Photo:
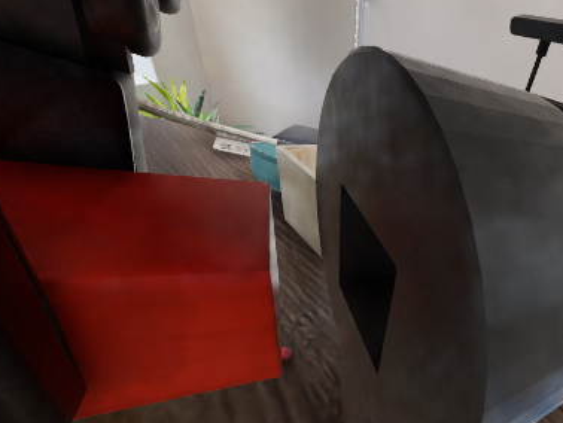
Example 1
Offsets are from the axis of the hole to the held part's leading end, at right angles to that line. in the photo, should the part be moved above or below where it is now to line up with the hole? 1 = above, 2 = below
2
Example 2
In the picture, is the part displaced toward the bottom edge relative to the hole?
No
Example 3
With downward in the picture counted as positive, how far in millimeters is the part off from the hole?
-3 mm
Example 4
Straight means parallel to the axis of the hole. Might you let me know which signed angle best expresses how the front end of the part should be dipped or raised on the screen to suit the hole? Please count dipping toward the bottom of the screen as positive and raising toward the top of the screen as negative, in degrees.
-6.1°
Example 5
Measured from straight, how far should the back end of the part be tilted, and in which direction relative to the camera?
3.7°, toward the camera
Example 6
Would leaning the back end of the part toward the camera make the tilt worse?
No
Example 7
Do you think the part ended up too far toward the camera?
Yes
